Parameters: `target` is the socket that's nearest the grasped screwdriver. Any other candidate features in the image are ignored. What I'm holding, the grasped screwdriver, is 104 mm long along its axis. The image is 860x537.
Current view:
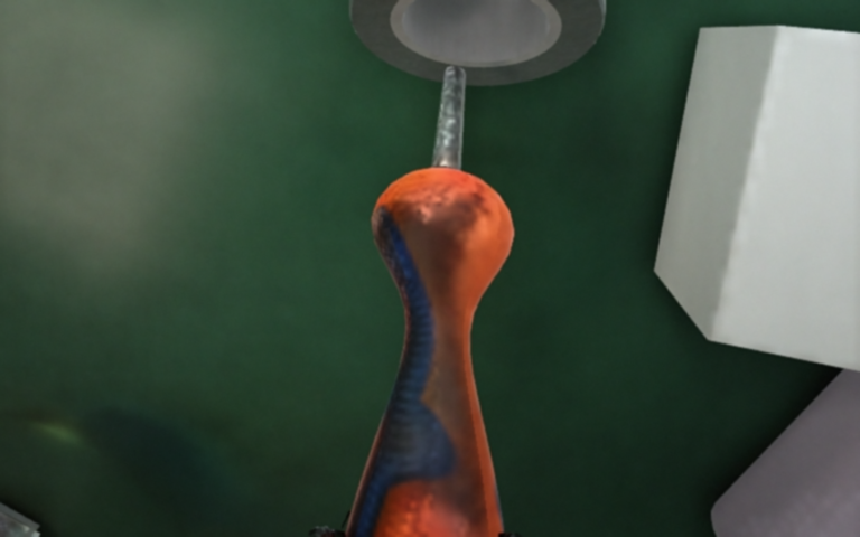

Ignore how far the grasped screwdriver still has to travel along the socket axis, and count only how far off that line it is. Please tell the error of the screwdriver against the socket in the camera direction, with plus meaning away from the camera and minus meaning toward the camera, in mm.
+1.6 mm
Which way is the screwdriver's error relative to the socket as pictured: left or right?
Left
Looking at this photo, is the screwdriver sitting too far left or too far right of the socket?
It's sitting too far left.
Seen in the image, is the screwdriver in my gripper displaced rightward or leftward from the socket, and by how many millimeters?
Leftward, 2.7 mm
